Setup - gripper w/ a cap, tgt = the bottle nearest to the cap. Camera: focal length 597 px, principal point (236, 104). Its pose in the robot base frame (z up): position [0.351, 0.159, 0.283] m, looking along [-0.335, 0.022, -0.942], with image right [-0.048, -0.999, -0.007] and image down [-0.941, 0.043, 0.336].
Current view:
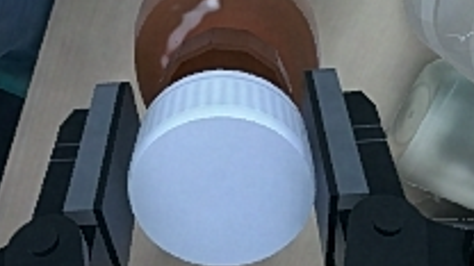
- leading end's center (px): (223, 143)
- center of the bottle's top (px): (224, 109)
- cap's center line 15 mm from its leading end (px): (222, 180)
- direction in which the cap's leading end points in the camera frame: [-0.01, -0.46, 0.89]
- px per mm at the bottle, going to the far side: 3.9
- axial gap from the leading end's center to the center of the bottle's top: 5.8 mm
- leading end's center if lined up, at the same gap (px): (223, 118)
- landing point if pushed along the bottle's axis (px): (223, 134)

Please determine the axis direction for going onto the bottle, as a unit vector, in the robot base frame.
[0.00, 0.00, -1.00]

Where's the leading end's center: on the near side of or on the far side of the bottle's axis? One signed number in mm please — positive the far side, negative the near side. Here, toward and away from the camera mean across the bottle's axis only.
6.2

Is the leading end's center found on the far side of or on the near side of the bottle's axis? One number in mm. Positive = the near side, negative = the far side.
-6.2

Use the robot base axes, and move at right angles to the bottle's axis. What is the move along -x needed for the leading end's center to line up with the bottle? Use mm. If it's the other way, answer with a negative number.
-6.2

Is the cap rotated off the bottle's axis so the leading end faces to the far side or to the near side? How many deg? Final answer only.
7° to the near side

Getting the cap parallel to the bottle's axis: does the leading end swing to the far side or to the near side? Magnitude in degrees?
7° to the far side

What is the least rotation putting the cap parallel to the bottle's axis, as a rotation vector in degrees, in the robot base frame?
[0, 7, 0]
